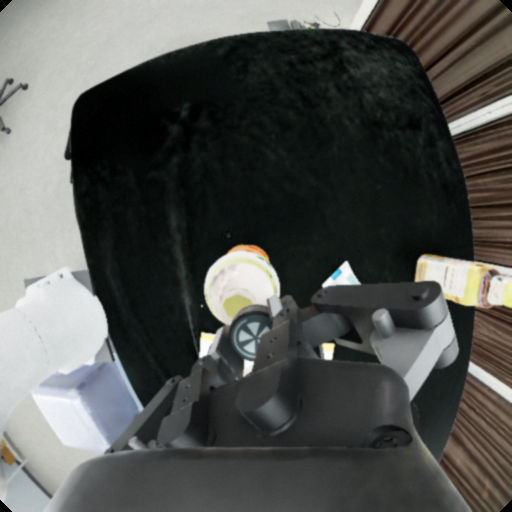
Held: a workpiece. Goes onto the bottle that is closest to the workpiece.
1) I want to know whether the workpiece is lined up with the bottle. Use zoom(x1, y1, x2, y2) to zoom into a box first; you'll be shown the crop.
zoom(190, 250, 340, 400)
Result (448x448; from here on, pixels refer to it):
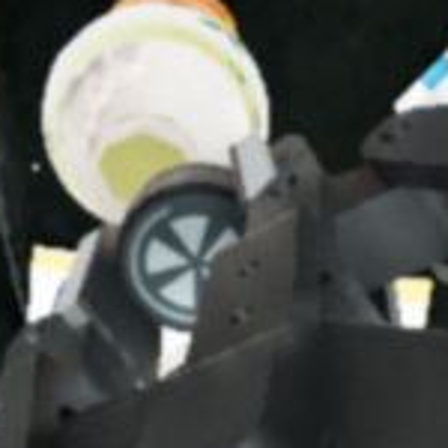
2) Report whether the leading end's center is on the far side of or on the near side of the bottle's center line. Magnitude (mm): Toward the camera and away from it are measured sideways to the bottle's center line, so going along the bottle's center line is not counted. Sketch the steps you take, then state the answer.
Leading end at [199, 235], bottle at [142, 182]
Gap along the axis ≈ 11.1 mm
Pushed straight on, it lands at [198, 215]
Its miss has a component of 29.7 px to the far side
Scale that way ≈ 4.22 px/mm
Offset = 29.7 / 4.22 = 7.0 mm
=> far side, 7.0 mm
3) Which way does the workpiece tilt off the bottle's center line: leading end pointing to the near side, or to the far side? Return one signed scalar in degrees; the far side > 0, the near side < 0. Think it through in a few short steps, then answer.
If it were straight, the workpiece would be seen about 23° from end-on
It's seen about 20° from end-on
Its tail end leans 23 - 20 = 3° to the near side, so its leading end points to the far side
=> 3
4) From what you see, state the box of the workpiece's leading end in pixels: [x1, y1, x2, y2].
[123, 162, 275, 302]
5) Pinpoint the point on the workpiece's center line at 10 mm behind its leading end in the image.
[197, 251]
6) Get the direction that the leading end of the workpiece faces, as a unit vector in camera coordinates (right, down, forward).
[0.03, -0.04, 1.00]
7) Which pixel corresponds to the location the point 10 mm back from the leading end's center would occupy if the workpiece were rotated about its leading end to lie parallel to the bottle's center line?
[200, 254]
